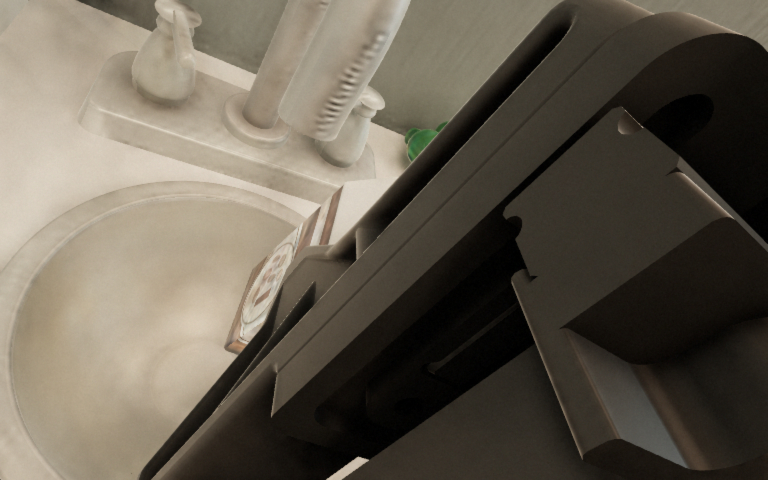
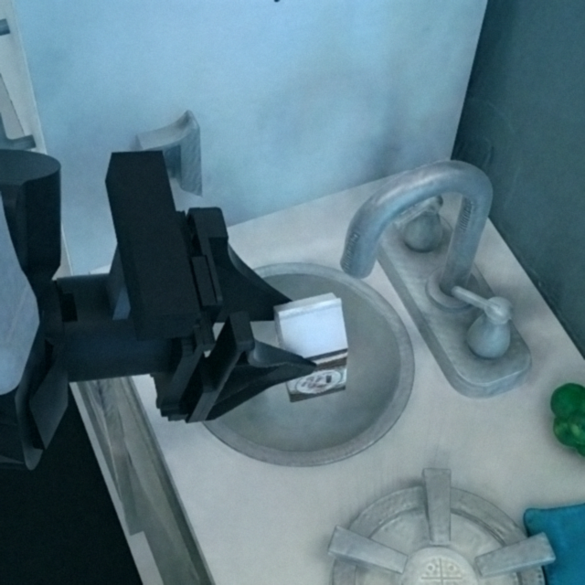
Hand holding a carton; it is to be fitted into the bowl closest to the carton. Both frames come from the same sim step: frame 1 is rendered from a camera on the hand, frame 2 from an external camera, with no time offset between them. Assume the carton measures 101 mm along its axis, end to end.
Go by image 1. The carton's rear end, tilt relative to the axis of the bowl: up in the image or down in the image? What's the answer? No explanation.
down
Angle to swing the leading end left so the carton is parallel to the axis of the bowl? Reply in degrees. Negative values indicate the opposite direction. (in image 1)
-7.0
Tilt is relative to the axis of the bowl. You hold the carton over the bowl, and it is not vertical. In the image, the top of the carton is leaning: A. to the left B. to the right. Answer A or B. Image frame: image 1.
B
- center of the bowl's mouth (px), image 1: (227, 329)
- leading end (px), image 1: (280, 323)
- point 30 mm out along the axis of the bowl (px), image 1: (249, 296)
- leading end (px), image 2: (311, 370)
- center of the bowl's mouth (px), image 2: (297, 357)
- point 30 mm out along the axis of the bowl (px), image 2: (299, 333)
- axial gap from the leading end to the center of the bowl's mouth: 12 mm
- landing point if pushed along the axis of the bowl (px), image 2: (310, 378)
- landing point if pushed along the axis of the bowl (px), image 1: (271, 334)
